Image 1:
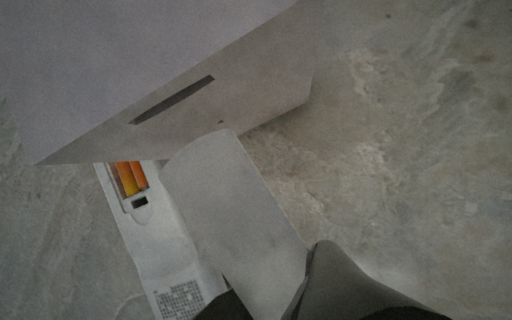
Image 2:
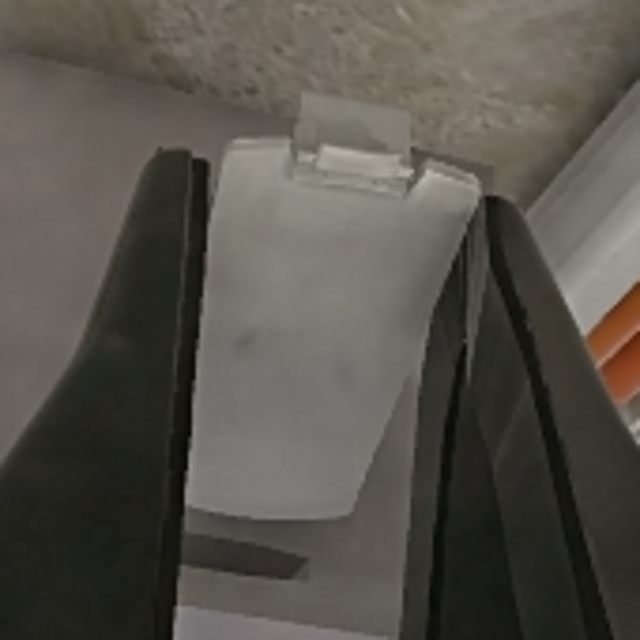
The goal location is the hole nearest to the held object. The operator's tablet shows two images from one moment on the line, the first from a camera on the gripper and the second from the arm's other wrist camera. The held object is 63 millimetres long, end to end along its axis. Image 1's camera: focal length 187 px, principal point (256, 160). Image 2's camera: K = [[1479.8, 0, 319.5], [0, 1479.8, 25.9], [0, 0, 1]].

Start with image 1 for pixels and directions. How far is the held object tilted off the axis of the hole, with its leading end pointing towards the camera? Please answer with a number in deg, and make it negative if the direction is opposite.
4
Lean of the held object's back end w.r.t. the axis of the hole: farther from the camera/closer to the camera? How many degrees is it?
farther, 4 degrees
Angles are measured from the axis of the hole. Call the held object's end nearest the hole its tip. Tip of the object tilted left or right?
Left
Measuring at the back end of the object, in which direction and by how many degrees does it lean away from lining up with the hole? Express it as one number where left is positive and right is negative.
-11°
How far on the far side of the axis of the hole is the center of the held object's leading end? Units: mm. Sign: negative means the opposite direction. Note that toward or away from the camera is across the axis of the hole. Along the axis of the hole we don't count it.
1.7
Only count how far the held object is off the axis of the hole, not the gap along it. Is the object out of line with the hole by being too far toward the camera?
No
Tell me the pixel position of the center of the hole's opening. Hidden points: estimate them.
(170, 102)
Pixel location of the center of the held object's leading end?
(187, 145)
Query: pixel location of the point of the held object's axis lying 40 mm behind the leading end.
(268, 267)
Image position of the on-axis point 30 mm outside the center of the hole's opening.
(214, 210)
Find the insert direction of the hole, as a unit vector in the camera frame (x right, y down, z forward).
[-0.39, -0.92, 0.06]
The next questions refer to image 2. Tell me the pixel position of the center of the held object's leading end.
(245, 508)
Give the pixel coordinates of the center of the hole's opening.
(210, 553)
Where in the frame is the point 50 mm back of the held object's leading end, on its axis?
(332, 236)
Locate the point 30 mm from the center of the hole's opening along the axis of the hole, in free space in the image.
(285, 457)
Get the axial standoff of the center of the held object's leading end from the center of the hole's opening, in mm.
11.8 mm
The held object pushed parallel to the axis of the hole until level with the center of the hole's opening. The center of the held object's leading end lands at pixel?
(217, 543)
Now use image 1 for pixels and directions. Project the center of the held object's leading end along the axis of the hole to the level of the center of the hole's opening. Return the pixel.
(171, 105)
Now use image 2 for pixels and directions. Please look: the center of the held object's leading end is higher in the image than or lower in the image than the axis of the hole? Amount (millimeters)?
higher, 1.4 mm
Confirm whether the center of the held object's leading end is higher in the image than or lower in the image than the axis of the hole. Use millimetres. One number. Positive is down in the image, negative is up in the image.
-1.4
